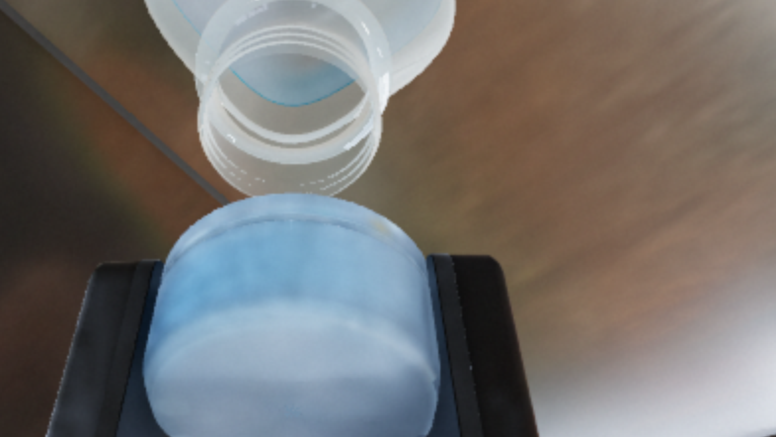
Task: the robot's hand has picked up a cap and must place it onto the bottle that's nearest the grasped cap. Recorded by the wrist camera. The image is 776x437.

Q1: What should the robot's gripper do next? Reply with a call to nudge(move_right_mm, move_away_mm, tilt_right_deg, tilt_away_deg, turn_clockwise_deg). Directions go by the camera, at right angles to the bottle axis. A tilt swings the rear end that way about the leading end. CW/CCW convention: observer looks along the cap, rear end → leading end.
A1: nudge(-2.2, -2.6, 0, -1, 0)
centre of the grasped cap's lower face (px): (296, 296)
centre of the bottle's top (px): (288, 134)
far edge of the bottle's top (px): (285, 207)
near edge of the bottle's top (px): (293, 44)
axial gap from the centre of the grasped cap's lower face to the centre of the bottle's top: 0.0303 m
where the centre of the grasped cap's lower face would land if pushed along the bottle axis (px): (302, 150)
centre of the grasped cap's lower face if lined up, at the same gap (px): (277, 279)
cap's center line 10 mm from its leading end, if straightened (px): (293, 365)
